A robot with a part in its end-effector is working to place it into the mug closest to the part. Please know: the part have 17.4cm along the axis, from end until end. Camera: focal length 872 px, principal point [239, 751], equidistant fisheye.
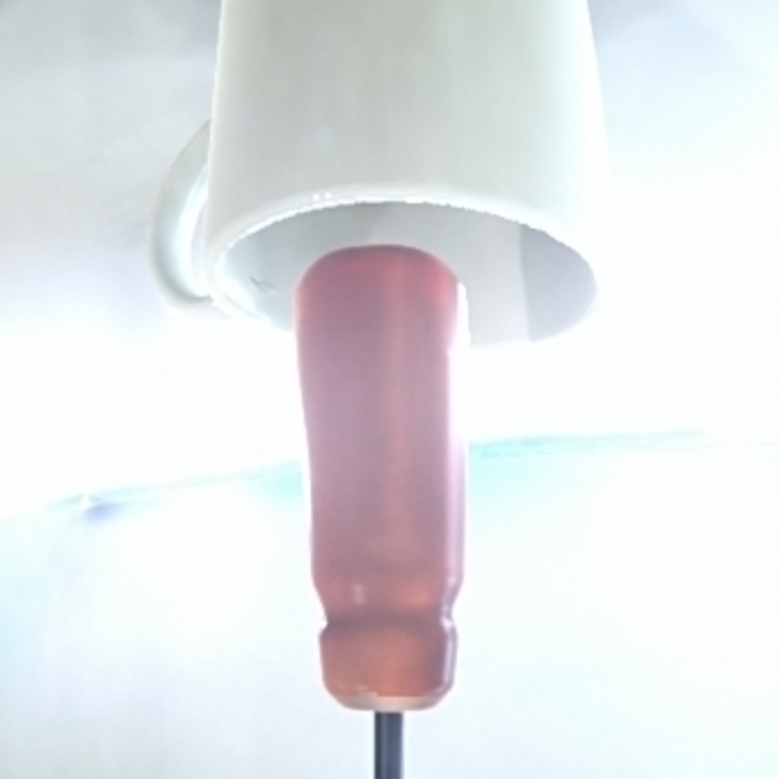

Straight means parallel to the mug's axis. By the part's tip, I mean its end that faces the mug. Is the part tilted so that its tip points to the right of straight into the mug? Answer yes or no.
no
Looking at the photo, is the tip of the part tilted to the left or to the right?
To the left.
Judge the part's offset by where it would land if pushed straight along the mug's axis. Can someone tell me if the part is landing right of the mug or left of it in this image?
It's landing left of it.
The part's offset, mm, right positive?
-7 mm
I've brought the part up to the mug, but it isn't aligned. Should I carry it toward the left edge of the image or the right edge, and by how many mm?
The right edge, 7 mm
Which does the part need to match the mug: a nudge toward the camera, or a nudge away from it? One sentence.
It needs a nudge away from the camera.
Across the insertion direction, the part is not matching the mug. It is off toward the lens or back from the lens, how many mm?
Toward the lens, 20 mm.
